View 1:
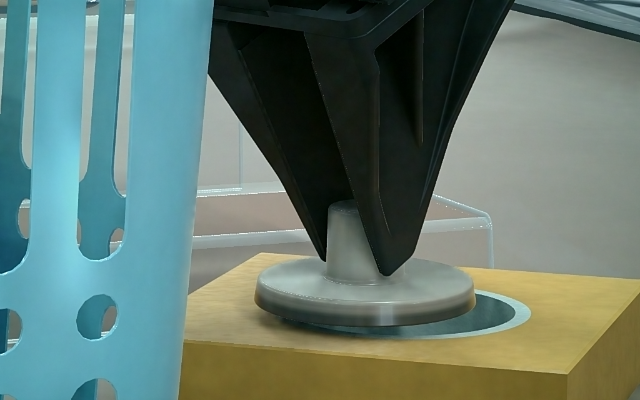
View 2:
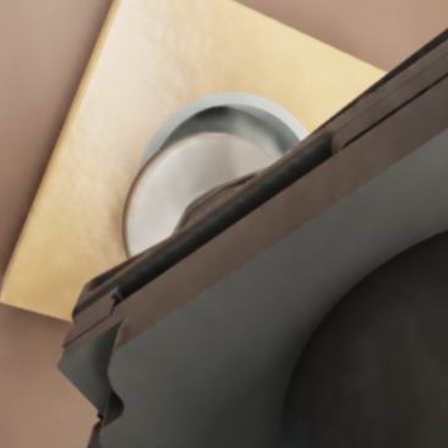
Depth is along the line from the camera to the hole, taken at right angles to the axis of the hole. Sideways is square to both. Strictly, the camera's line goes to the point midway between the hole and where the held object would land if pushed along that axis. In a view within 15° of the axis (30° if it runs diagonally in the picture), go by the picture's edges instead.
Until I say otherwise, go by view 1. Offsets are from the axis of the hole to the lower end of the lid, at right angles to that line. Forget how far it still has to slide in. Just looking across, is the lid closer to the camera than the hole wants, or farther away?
closer
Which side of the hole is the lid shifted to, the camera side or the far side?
The camera side, 9.5 mm.
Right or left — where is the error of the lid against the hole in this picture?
Left
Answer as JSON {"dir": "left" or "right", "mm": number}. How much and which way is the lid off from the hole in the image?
{"dir": "left", "mm": 10.0}
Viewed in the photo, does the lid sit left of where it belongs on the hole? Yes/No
Yes
